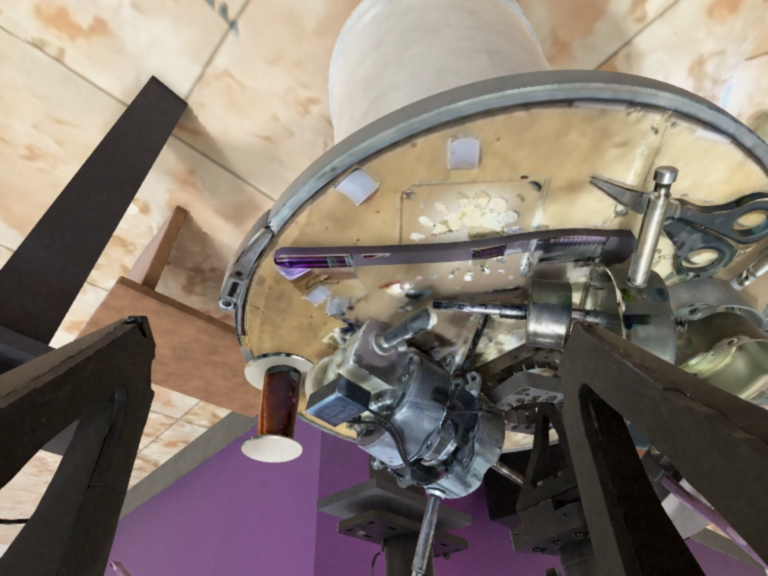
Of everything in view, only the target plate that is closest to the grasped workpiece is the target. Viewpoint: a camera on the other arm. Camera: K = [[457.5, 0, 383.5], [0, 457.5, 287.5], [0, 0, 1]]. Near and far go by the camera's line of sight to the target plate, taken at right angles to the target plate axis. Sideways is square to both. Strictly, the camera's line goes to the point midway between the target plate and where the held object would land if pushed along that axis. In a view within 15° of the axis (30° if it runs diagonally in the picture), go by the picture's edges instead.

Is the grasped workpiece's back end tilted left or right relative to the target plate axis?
left
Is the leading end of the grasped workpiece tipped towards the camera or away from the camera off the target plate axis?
towards
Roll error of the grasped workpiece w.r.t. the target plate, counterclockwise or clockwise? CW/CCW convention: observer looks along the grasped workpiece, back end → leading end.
counterclockwise
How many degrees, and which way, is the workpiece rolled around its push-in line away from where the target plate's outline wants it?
23° counterclockwise.
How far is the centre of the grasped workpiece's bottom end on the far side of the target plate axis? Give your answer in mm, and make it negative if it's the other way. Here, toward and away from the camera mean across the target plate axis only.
3.1
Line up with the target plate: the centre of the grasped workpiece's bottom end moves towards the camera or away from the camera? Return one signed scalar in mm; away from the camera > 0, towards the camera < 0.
-3.1
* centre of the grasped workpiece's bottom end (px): [528, 399]
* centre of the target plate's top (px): [534, 383]
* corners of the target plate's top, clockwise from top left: [468, 384], [554, 343], [598, 382], [517, 416]
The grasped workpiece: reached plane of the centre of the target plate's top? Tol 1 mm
no
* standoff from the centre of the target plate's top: 10.4 mm
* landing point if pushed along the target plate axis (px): [525, 387]
